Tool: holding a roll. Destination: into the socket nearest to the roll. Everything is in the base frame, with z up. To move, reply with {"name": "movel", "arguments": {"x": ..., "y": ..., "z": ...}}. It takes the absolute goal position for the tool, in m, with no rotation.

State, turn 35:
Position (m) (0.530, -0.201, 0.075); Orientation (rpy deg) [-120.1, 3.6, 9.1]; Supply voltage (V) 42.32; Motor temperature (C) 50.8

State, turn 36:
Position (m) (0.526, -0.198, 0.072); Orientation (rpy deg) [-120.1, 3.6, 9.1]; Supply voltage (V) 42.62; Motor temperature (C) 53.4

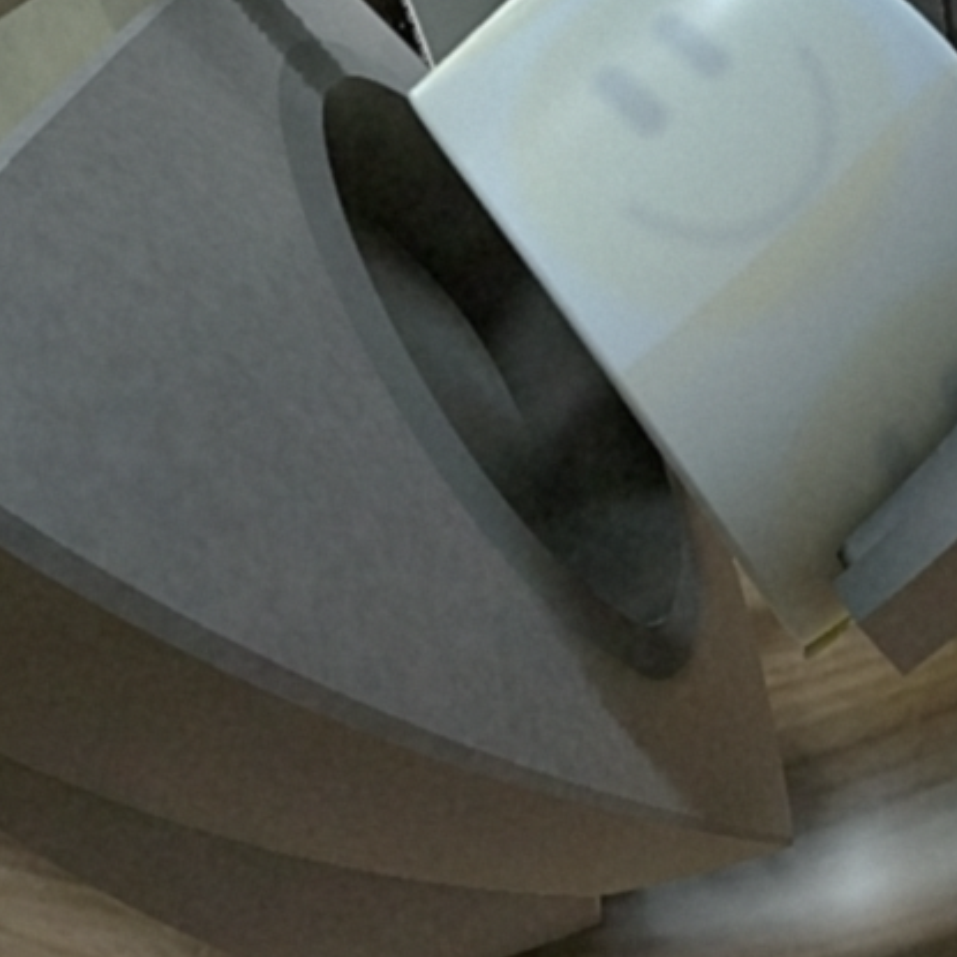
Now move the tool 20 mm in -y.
{"name": "movel", "arguments": {"x": 0.526, "y": -0.218, "z": 0.072}}
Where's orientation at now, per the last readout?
[-120.1, 3.6, 9.1]
